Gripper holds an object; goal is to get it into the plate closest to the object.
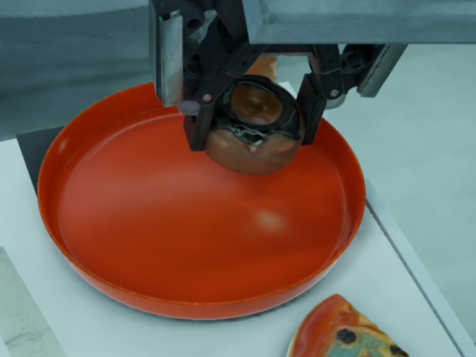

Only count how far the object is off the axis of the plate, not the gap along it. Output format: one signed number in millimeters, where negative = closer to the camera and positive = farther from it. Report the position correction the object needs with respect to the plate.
-13.8
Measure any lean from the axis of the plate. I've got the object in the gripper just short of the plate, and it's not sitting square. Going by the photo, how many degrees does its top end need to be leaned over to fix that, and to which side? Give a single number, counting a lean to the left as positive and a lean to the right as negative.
10°
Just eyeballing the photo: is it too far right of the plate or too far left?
It's too far right.
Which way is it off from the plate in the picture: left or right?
Right
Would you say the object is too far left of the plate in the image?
No
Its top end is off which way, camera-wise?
Toward the camera.
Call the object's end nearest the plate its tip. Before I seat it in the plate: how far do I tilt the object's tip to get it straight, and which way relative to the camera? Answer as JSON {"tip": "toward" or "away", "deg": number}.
{"tip": "toward", "deg": 6}
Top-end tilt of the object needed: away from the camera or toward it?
The top end needs tilting 6° away from the camera.
